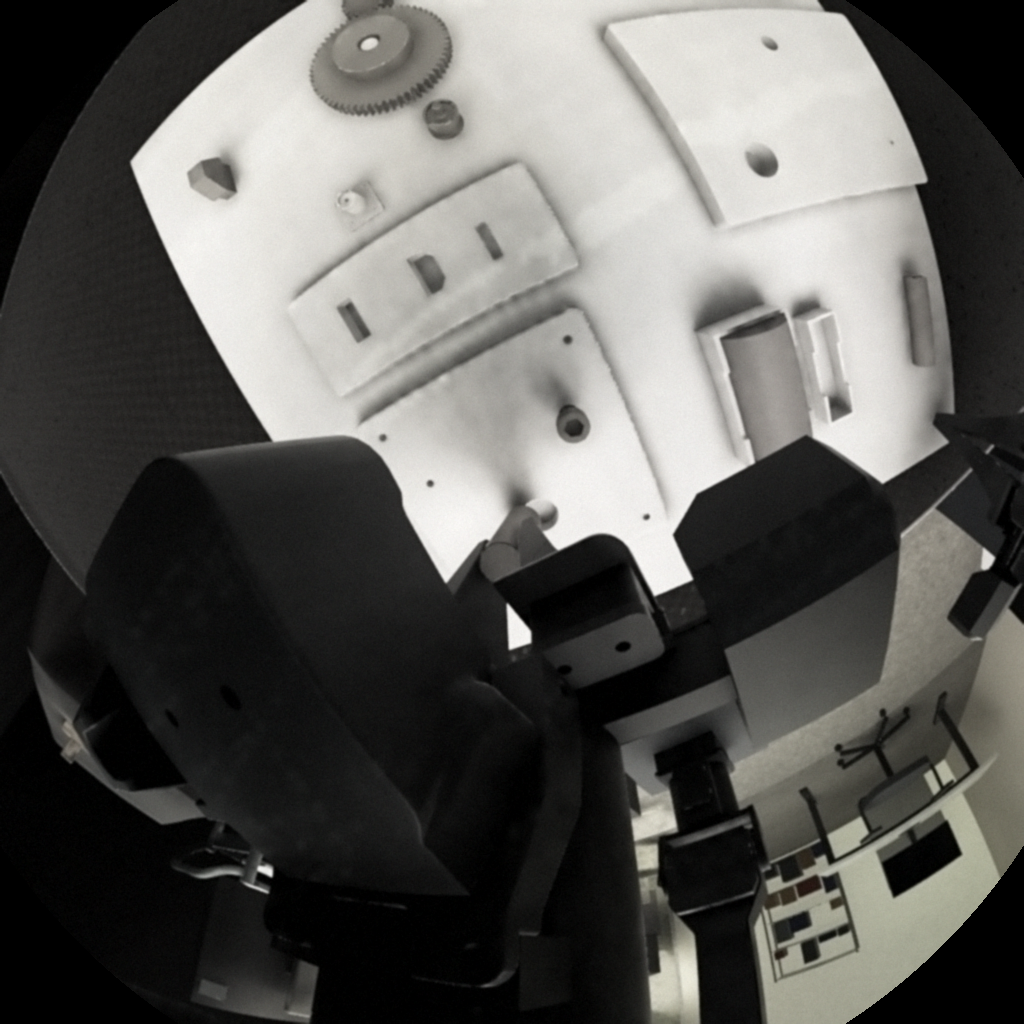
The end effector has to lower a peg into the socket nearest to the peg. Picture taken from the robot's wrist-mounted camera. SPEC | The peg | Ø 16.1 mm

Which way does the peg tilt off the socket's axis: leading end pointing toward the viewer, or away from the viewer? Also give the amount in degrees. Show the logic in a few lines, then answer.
Leading end at [523, 522]
30 mm back along its center line: [511, 545]
If it were straight, that would be at [523, 560]
The difference has a component of 14.0 px toward the viewer
At about 2.15 px/mm, that's 14.0 / 2.15 = 6.5 mm
Its back end leans asin(6.5 / 30) = 13° that way, so its leading end points away from the viewer
=> 13° away
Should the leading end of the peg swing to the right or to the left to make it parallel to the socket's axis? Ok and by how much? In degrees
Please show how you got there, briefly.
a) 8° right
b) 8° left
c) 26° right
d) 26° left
Leading end at [523, 522]
30 mm back along its center line: [511, 545]
If it were straight, that would be at [523, 560]
The difference has a component of 10.9 px to the left
At about 2.58 px/mm, that's 10.9 / 2.58 = 4.2 mm
Its back end leans asin(4.2 / 30) = 8° that way, so its leading end points to the right
=> b
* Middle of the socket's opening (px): [540, 515]
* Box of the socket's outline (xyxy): [521, 499, 558, 531]
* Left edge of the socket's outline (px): [521, 516]
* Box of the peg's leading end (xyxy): [506, 505, 541, 539]
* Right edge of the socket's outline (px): [558, 515]
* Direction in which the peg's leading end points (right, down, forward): [0.18, -0.27, 0.95]
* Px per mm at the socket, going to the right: 2.1
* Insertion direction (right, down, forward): [0.03, -0.47, 0.88]
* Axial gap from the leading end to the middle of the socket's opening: 6.7 mm
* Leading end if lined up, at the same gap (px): [540, 522]
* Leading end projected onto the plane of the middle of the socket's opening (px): [523, 515]
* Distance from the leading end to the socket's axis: 7.7 mm
